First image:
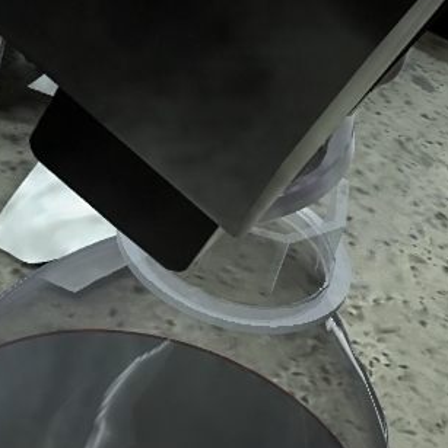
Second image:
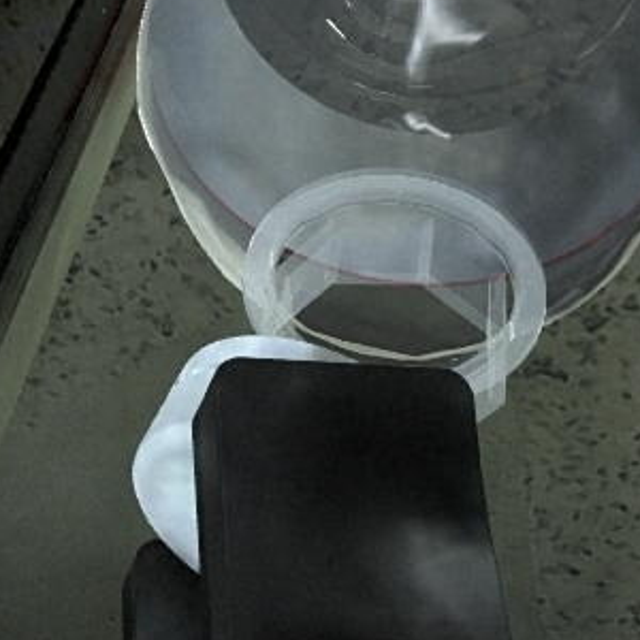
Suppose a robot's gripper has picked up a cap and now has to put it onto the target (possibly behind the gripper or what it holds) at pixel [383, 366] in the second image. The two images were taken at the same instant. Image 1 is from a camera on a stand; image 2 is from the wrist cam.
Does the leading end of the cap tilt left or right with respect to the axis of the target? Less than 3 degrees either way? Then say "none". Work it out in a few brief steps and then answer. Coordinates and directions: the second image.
Leading end at (324, 441)
10 mm back along its center line: (280, 531)
If it were straight, that would be at (311, 524)
The difference has a component of 30.4 px left
At about 11.81 px/mm, that's 30.4 / 11.81 = 2.6 mm
Its back end leans asin(2.6 / 10) = 15° that way, so its leading end points right
Final answer: right
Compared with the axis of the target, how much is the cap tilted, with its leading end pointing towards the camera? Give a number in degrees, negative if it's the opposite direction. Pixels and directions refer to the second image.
12
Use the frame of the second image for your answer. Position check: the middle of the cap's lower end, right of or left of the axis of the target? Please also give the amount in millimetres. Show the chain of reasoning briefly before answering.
Leading end at (324, 441), target at (383, 366)
Gap along the axis ≈ 5.9 mm
Pushed straight on, it lands at (332, 396)
Its miss has a component of 46.3 px left
Scale that way ≈ 10.99 px/mm
Offset = 46.3 / 10.99 = 4.2 mm
Final answer: left, 4.2 mm
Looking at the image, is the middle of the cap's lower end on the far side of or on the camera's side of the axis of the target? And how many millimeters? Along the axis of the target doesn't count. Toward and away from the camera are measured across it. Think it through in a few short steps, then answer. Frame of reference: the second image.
The second image: leading end at (324, 441), target at (383, 366)
The first image: leading end at (229, 144), target at (260, 178)
Let g be the gap along the axis, d the offset away from the second image's camera, and s the offset to the right in the second image
s ≈ -4.2 mm
In the second image it looks 7.3 mm out along the axis: 0.67 g + 0.74 d + 0.02 s = 7.3
In the first image it looks 2.5 mm out along the axis: 0.83 g - 0.55 d - 0.04 s = 2.5
Solving: g = 5.9 mm, d = 4.6 mm
Final answer: far side, 4.6 mm
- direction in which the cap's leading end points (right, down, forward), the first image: [-0.03, 0.73, 0.68]
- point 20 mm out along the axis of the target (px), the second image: (362, 532)
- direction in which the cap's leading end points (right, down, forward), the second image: [0.41, -0.70, 0.59]
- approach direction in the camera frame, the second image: [0.15, -0.61, 0.78]
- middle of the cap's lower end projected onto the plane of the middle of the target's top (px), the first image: (216, 185)
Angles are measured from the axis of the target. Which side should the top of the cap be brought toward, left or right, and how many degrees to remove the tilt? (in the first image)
Right, 16°
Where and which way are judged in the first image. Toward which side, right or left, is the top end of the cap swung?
left
